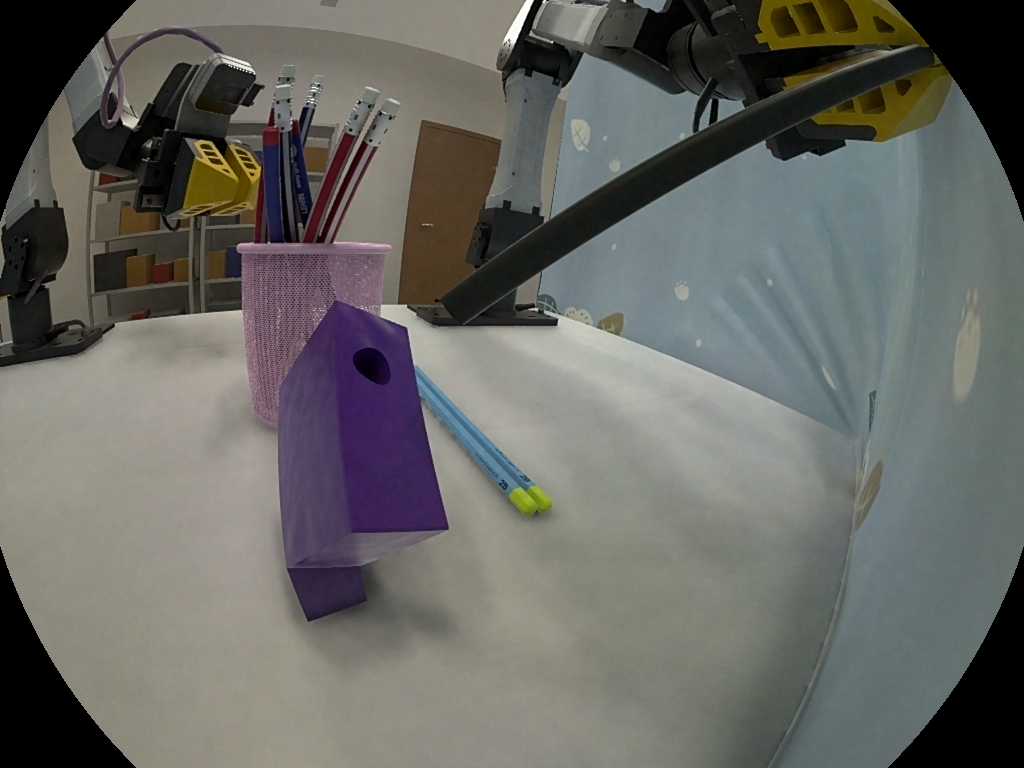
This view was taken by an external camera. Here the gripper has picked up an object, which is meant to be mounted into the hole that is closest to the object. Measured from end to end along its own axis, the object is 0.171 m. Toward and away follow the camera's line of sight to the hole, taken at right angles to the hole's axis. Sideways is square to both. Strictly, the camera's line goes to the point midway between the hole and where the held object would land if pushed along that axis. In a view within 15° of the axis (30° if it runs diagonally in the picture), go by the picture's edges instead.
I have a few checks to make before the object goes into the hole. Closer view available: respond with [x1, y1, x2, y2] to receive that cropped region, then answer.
[240, 150, 580, 490]
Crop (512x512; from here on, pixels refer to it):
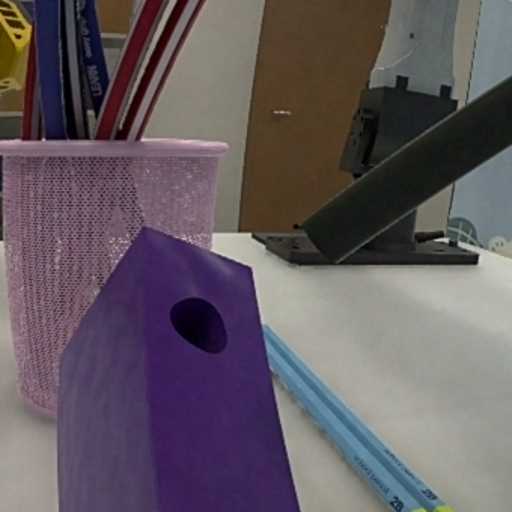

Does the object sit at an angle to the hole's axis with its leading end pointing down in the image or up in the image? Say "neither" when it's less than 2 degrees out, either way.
up

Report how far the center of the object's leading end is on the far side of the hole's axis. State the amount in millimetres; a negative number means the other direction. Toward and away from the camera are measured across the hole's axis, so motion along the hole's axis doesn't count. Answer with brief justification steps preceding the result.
Leading end at [321, 239], hole at [200, 324]
Gap along the axis ≈ 22.2 mm
Pushed straight in, it lands at [227, 331]
Its miss has a component of 13.6 px away from the camera
Scale that way ≈ 4.35 px/mm
Offset = 13.6 / 4.35 = 3.1 mm
Answer: 3.1

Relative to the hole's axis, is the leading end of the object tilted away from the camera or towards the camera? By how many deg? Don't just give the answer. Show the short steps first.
Leading end at [321, 239]
20 mm back along its center line: [448, 149]
If it were straight, that would be at [435, 137]
The difference has a component of 2.7 px away from the camera
At about 1.58 px/mm, that's 2.7 / 1.58 = 1.7 mm
Its back end leans asin(1.7 / 20) = 5° that way, so its leading end points towards the camera
Answer: 5 degrees towards
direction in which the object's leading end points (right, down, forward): [-0.81, 0.48, 0.34]
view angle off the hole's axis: 49 degrees
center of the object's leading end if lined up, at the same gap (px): [294, 226]
